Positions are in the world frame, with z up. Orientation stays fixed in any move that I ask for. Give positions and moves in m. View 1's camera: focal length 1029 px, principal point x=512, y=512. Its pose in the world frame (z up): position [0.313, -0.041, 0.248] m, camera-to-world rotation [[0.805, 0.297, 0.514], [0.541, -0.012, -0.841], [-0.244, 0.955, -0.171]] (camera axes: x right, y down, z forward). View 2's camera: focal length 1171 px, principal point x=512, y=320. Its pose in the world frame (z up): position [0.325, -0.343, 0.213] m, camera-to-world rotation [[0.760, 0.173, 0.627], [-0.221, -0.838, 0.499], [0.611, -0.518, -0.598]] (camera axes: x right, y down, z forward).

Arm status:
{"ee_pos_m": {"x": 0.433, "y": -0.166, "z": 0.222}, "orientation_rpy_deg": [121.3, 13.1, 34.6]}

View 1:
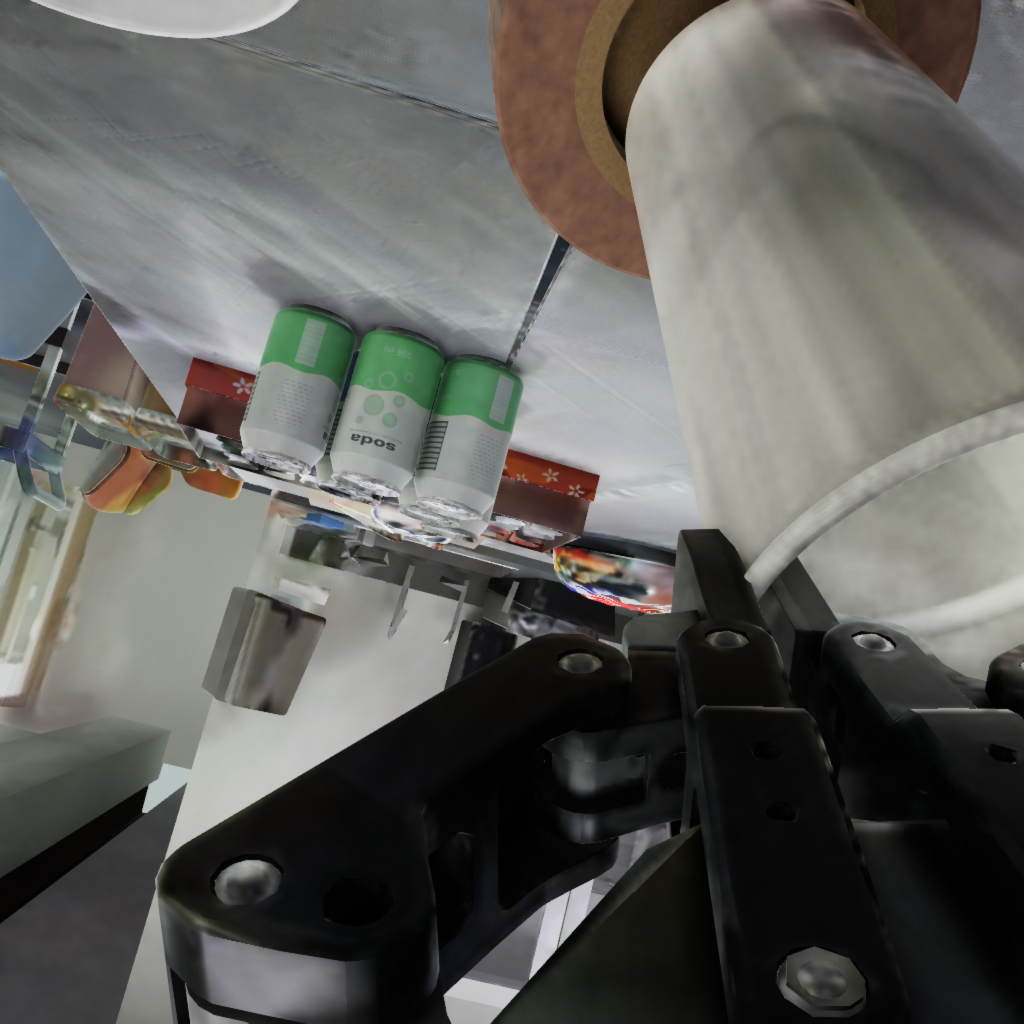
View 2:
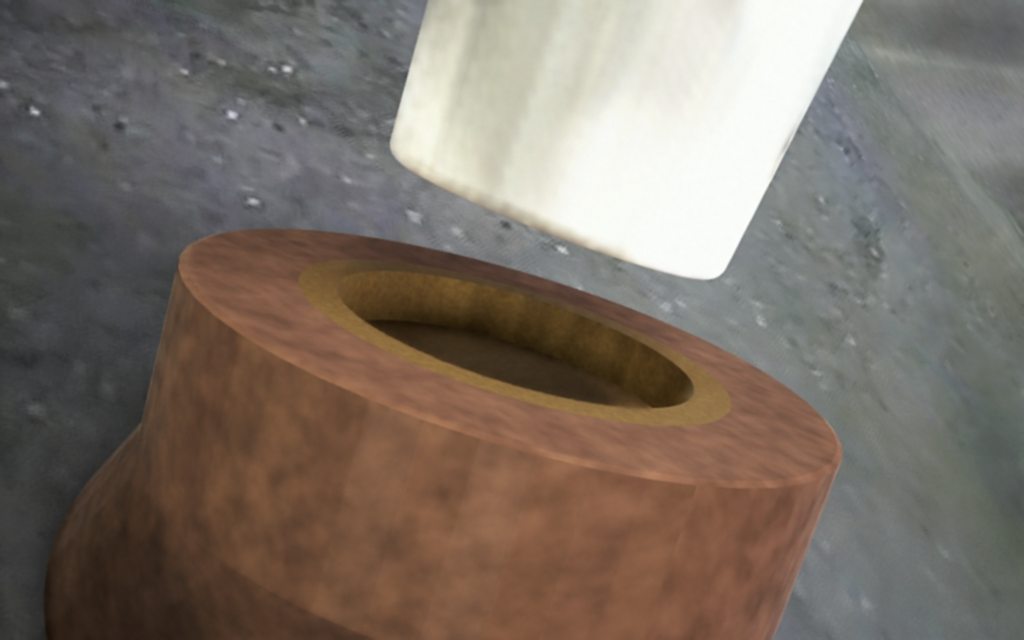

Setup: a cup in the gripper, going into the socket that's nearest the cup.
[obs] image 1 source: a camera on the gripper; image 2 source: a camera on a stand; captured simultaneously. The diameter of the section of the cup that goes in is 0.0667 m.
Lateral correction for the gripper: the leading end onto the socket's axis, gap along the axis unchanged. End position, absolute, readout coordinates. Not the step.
{"x": 0.433, "y": -0.166, "z": 0.222}
